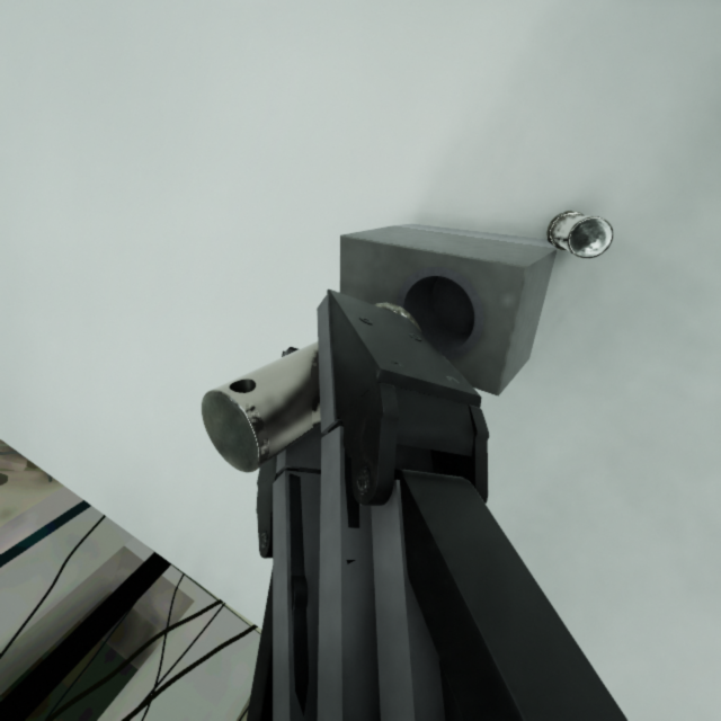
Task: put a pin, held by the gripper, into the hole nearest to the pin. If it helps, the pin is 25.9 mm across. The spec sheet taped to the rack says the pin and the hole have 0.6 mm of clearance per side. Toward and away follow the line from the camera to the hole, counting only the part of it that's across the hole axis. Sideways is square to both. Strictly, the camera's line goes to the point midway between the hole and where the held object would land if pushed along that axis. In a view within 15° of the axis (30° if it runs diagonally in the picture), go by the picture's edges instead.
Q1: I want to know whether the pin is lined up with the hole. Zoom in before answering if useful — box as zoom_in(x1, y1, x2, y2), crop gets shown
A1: zoom_in(110, 90, 540, 520)
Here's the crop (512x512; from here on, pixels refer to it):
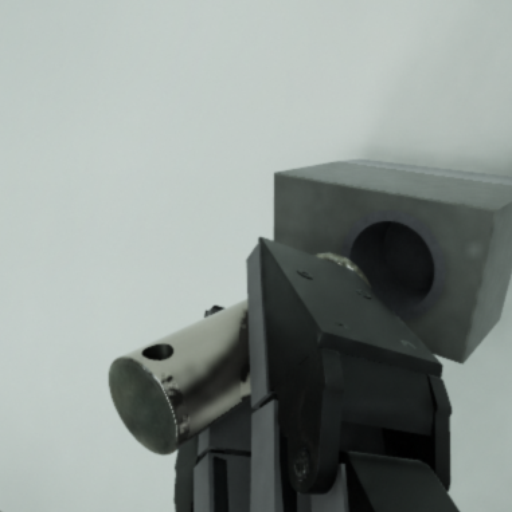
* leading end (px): [335, 297]
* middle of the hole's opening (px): [389, 267]
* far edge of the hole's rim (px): [356, 286]
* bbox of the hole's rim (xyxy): [349, 221, 434, 311]
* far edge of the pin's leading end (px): [305, 314]
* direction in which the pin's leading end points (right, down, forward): [0.60, -0.34, 0.73]
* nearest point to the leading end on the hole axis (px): [359, 284]
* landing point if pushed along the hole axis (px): [365, 279]
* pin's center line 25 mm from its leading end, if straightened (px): [279, 329]
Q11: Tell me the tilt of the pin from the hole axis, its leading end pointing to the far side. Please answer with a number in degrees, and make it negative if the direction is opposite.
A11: 0
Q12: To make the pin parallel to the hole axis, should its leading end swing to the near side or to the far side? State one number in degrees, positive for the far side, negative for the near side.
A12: 0
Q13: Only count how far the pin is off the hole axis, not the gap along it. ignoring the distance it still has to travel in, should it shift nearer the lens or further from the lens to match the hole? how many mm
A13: nearer the lens, 9.2 mm
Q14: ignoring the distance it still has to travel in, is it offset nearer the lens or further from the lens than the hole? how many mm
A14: further from the lens, 9.2 mm
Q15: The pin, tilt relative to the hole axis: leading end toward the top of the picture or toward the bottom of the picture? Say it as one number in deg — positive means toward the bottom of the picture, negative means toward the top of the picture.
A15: 0
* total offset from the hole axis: 9.2 mm
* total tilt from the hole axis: 0°
